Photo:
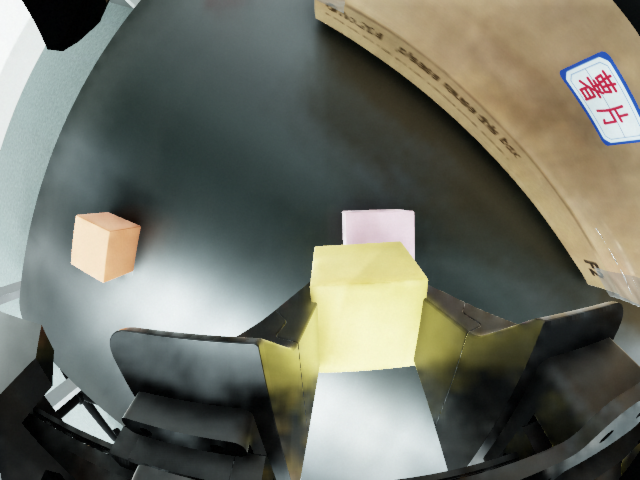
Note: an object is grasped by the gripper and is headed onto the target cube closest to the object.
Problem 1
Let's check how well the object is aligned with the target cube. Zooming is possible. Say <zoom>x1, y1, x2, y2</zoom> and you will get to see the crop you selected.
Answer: <zoom>260, 170, 460, 370</zoom>
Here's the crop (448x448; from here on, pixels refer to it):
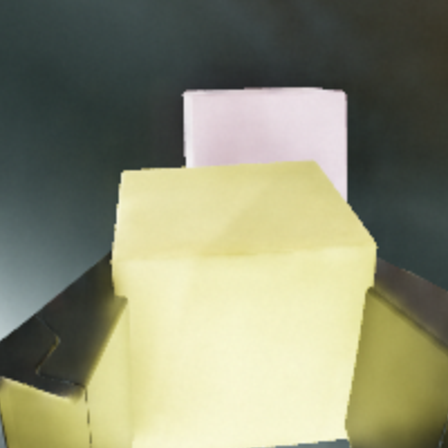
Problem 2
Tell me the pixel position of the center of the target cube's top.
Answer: (272, 172)
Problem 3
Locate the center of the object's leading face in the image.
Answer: (222, 251)
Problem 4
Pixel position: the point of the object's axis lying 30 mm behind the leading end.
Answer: (241, 342)
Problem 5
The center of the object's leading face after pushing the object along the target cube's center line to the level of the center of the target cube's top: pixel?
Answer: (211, 223)
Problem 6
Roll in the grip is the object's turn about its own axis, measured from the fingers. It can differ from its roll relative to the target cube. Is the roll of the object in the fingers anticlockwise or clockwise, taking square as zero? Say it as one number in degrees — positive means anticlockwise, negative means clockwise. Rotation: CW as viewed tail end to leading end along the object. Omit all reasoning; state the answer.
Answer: 2.1
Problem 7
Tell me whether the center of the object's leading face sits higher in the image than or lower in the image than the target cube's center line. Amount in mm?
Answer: lower, 11.4 mm
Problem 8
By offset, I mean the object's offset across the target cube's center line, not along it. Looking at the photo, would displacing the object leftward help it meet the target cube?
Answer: No
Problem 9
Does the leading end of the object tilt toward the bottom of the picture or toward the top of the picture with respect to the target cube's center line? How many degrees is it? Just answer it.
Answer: up, 10.9°
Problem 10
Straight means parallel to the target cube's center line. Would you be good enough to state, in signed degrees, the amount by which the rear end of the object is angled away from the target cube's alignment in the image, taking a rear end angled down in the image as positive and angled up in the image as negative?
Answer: +10.9°
